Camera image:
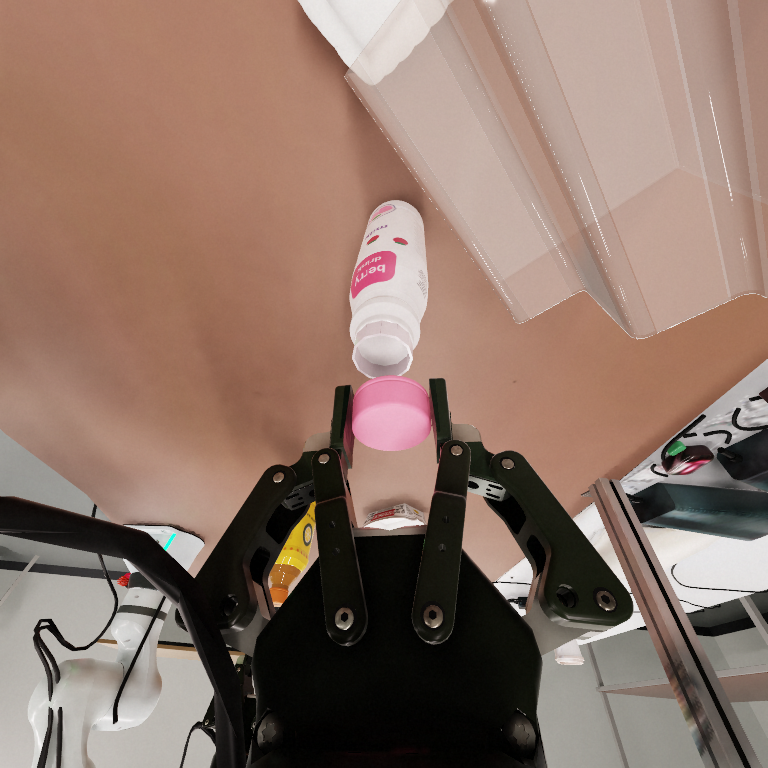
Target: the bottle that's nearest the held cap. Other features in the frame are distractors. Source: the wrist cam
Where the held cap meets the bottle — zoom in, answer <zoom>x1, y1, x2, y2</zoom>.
<zoom>310, 270, 480, 440</zoom>
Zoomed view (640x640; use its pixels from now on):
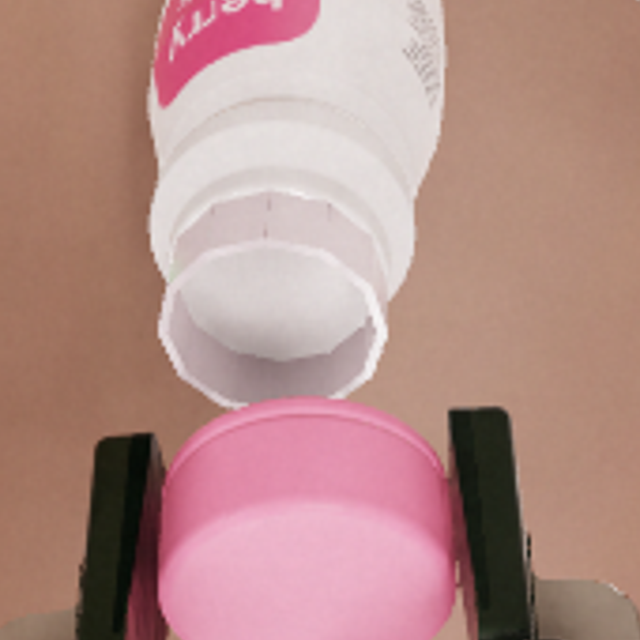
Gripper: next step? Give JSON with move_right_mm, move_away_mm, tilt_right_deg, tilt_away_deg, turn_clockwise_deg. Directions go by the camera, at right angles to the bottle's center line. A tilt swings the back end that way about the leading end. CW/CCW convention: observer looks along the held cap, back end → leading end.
{"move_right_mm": -6.8, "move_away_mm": -9.4, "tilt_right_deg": -4, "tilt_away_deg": -2, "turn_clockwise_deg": 0}
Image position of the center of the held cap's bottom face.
(305, 492)
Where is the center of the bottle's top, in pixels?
(271, 332)
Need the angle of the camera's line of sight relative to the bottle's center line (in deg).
40 degrees
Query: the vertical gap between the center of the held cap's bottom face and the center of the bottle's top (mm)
22.9 mm
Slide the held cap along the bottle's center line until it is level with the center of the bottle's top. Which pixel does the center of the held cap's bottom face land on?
(312, 383)
